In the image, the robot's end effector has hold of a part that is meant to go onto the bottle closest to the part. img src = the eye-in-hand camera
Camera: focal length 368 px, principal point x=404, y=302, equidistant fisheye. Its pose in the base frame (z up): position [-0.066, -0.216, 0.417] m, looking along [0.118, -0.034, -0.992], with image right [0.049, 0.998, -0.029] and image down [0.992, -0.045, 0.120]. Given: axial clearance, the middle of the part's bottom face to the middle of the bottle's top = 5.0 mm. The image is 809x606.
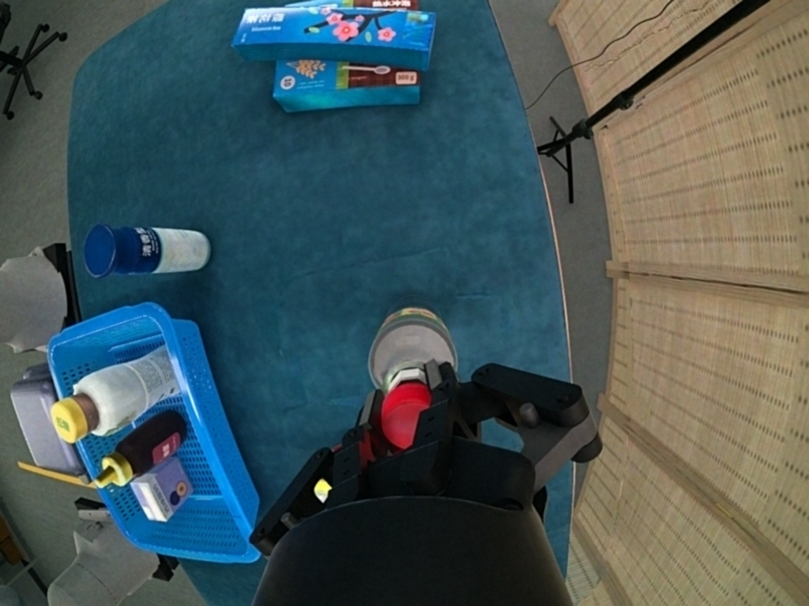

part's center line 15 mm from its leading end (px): x=412, y=425
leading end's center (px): x=412, y=410
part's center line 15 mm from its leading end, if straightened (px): x=412, y=422
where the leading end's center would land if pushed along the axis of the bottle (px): x=412, y=406

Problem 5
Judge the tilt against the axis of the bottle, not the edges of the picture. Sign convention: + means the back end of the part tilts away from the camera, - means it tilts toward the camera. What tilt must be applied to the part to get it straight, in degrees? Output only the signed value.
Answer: -6

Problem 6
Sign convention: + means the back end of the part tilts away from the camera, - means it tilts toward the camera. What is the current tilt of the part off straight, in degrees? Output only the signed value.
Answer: +6

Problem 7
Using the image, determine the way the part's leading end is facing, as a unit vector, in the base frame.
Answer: [-0.10, -0.01, -1.00]

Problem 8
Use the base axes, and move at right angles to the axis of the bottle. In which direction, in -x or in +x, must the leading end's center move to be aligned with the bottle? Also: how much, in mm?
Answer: -x, 4.7 mm
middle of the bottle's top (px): x=412, y=398

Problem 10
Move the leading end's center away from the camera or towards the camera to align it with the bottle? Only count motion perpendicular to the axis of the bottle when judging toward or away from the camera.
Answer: towards

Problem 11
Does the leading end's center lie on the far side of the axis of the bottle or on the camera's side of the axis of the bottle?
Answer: far side
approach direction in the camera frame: [0.03, -0.12, 0.99]

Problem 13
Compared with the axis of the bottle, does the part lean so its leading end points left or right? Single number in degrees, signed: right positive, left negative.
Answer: -1
